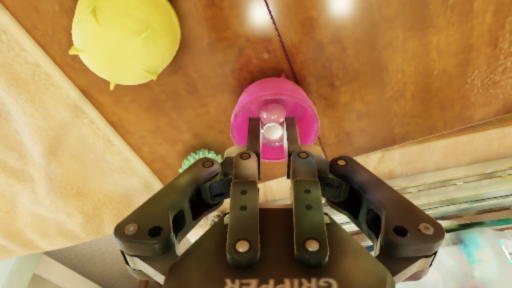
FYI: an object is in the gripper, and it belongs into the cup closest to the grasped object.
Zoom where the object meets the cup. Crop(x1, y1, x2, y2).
crop(220, 50, 370, 200)
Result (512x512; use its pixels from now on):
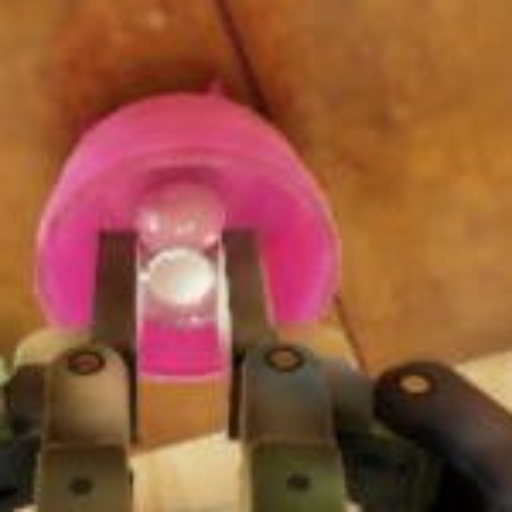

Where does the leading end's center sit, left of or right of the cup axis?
left

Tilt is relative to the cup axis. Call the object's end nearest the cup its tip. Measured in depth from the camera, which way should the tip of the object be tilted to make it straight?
Toward the camera

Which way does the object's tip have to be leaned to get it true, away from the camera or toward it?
Toward

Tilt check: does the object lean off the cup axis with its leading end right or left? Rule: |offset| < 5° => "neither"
neither

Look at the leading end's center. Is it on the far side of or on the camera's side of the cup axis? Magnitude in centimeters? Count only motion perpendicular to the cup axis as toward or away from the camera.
camera's side, 0.29 cm

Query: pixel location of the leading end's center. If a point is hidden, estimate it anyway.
(181, 277)

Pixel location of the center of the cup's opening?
(187, 280)

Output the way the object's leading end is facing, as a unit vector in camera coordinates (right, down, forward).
[0.03, -0.53, 0.84]

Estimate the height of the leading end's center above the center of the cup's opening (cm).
0.23 cm

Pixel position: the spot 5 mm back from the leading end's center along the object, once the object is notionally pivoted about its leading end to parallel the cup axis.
(183, 295)

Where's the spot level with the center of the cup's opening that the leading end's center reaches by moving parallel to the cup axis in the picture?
(181, 269)
